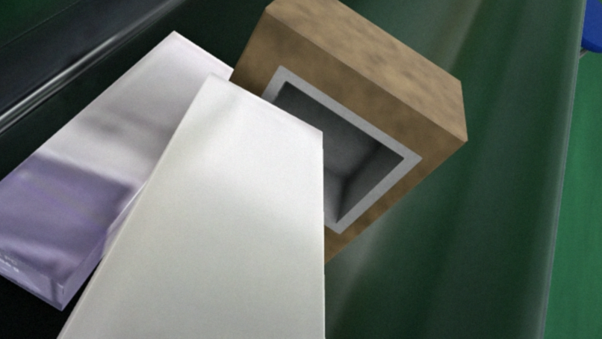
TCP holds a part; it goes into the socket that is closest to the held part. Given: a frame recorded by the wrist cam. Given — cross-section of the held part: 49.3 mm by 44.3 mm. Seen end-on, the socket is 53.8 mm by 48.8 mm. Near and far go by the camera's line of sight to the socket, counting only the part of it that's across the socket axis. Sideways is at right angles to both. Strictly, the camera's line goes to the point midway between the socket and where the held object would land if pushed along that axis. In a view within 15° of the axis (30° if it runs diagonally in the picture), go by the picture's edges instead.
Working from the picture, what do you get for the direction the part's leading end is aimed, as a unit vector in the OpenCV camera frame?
[0.10, -0.52, 0.85]
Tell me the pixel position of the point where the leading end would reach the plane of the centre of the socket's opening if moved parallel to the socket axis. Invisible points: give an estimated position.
(249, 132)
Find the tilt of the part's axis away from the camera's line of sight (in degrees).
36
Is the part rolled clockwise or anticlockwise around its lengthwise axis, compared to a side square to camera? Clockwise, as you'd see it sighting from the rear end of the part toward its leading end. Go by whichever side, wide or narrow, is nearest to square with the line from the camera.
Clockwise
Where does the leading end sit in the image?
(242, 143)
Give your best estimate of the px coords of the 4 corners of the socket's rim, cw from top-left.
(285, 80), (404, 158), (335, 223), (235, 159)
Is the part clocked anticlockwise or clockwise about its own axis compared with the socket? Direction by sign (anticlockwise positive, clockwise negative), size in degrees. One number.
-1
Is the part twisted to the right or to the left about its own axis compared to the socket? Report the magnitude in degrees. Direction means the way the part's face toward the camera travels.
1° right
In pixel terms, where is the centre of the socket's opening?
(313, 158)
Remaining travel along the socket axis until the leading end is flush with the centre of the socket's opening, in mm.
8.2 mm
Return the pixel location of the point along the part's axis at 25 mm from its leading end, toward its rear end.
(230, 182)
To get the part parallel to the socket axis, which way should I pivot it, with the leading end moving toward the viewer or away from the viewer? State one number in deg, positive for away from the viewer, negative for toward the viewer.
-7
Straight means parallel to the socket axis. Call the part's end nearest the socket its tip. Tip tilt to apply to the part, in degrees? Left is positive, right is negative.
-12°
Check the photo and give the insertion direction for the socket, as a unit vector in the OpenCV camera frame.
[0.32, -0.52, 0.80]
